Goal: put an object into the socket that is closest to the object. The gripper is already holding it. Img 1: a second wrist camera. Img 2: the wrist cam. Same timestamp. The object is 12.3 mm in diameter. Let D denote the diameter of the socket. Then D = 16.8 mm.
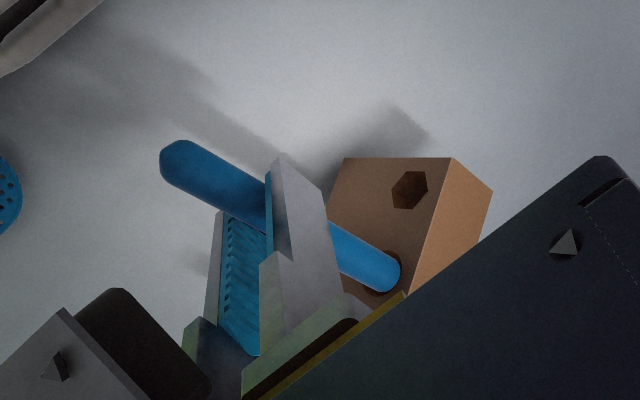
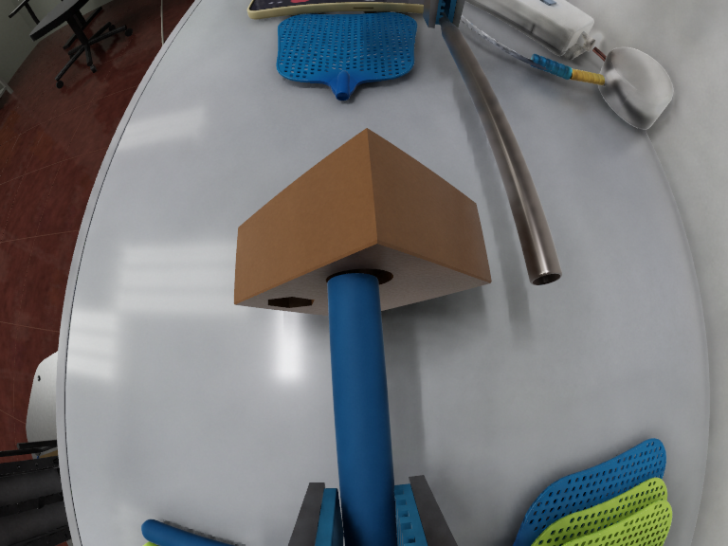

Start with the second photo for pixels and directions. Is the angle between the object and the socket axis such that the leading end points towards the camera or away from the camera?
away
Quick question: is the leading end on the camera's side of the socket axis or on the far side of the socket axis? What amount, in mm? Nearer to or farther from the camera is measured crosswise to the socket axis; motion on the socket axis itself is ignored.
camera's side, 2.6 mm
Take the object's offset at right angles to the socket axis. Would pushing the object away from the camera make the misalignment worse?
No
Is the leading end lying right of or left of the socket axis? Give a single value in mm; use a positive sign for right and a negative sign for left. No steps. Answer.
-1.7
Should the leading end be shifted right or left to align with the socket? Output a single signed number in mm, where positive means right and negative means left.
+1.7
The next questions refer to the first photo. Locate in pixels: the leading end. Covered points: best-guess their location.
(385, 274)
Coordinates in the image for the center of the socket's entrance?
(381, 273)
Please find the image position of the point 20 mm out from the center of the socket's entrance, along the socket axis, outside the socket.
(344, 251)
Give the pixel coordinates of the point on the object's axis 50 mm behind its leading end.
(284, 219)
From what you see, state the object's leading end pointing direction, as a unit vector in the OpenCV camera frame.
[0.64, 0.39, 0.66]
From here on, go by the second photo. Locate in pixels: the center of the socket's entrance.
(359, 279)
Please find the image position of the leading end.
(352, 281)
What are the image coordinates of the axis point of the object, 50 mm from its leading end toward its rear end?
(367, 491)
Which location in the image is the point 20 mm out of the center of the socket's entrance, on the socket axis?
(365, 360)
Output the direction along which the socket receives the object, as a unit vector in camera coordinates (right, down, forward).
[-0.07, -0.95, 0.29]
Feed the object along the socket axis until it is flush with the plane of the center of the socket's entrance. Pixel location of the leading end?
(352, 276)
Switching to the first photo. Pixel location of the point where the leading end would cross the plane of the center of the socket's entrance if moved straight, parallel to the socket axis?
(387, 276)
